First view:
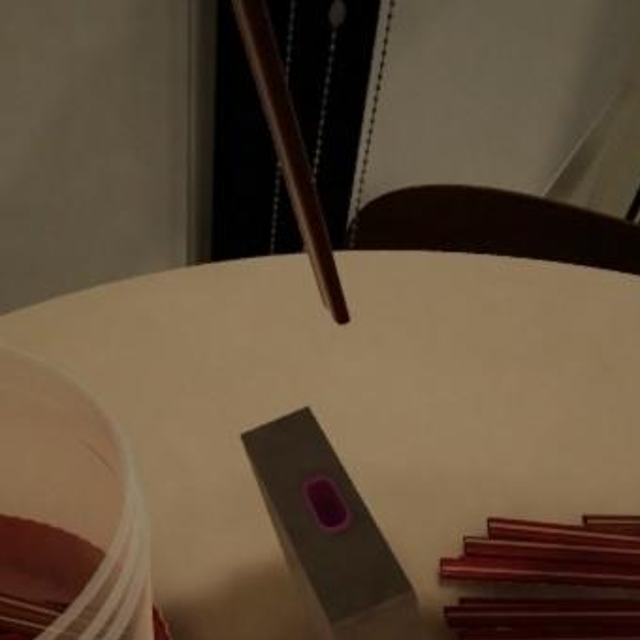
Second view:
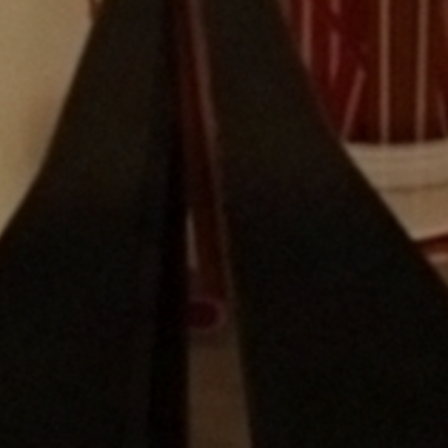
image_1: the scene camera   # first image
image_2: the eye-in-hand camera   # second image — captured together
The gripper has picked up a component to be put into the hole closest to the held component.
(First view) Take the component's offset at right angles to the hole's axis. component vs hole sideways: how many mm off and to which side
6 mm, right
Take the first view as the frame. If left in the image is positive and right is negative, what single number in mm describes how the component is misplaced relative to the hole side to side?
-6 mm
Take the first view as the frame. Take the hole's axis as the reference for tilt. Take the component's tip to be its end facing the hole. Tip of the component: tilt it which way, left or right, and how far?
4.2° to the left
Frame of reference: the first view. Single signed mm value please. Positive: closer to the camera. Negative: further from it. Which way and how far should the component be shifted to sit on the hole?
9
